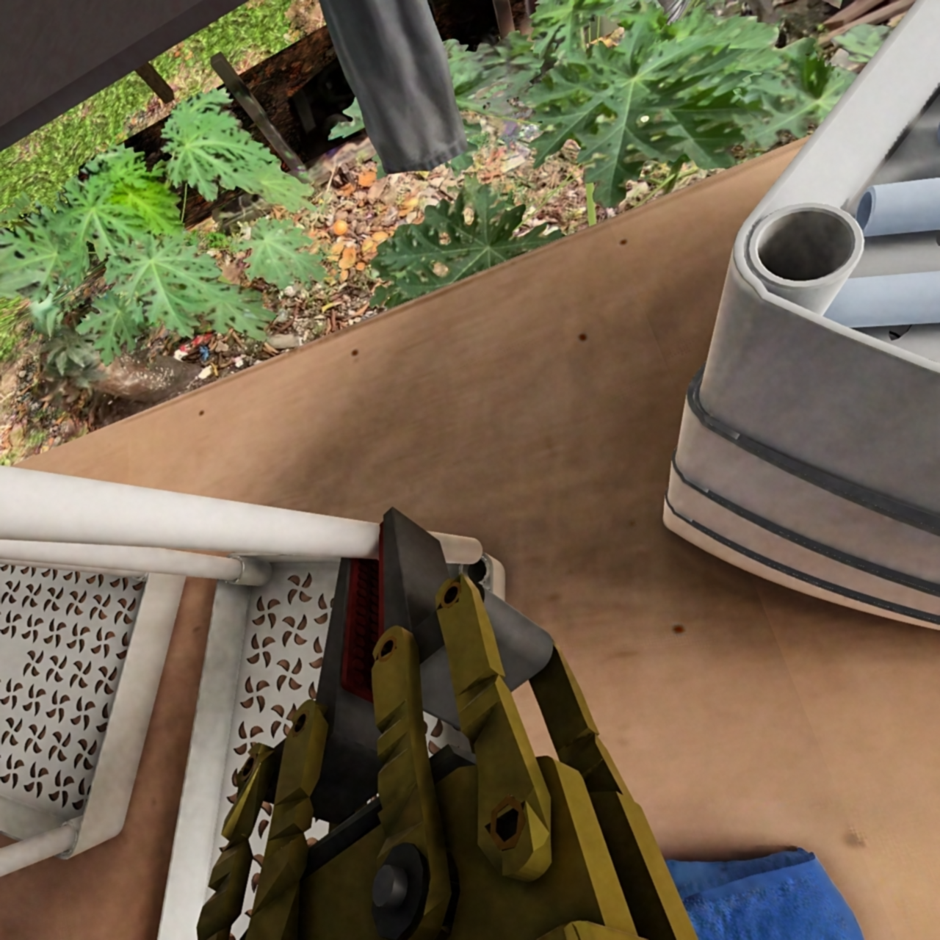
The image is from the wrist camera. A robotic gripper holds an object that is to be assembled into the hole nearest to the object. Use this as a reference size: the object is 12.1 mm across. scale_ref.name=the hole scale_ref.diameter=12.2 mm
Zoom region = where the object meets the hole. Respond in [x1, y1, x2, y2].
[440, 500, 550, 610]
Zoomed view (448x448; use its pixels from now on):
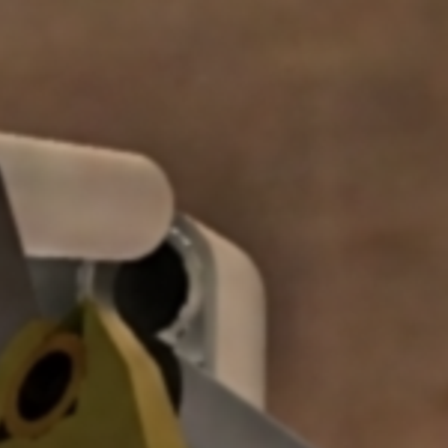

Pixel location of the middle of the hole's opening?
(138, 284)

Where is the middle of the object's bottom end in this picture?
(127, 206)

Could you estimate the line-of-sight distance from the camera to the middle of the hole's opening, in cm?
24.8 cm

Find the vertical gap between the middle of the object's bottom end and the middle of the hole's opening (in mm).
13.8 mm

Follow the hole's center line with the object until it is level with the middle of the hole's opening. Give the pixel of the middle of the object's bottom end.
(161, 220)

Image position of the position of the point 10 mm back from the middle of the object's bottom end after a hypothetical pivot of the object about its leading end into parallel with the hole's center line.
(100, 195)

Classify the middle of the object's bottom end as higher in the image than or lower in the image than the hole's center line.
higher

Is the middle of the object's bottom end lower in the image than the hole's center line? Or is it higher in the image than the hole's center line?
higher

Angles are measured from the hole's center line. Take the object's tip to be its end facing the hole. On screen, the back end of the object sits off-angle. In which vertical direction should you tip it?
Up

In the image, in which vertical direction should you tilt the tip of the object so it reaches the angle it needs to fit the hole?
Down

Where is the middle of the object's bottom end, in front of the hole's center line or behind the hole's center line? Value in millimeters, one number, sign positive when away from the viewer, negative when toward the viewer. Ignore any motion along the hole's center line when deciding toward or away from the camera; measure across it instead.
-0.2

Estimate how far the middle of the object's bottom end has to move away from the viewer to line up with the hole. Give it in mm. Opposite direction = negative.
0.2

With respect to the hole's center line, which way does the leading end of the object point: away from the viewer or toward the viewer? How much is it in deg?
toward, 8 degrees

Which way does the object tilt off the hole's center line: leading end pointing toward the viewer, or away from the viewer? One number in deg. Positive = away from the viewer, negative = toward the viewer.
-8

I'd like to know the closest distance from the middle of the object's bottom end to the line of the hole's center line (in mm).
8.2 mm
